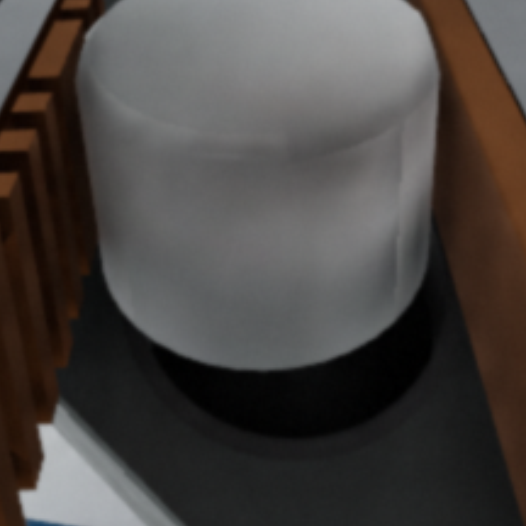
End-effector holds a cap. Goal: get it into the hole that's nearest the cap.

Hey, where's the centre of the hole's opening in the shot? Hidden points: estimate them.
(290, 269)
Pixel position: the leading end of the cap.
(264, 231)
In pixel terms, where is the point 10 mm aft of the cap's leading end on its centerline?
(260, 130)
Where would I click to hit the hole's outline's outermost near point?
(297, 438)
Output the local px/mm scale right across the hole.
11.4
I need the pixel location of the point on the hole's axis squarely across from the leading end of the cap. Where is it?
(290, 223)
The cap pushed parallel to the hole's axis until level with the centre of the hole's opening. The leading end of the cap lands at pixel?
(266, 276)
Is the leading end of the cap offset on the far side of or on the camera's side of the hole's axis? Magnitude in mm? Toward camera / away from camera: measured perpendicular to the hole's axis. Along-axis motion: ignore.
0.6 mm to the camera's side
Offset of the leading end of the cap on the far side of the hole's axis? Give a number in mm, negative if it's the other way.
-0.6
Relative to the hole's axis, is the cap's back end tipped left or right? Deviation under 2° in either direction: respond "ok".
ok
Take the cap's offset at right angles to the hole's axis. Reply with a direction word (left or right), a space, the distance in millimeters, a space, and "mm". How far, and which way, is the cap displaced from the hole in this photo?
left 2.1 mm
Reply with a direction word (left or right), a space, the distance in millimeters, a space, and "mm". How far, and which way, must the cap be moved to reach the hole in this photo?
right 2.1 mm
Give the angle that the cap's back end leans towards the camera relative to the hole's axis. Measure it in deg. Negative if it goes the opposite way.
-19
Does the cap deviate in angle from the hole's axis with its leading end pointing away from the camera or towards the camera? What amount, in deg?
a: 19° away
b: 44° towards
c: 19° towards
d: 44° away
c
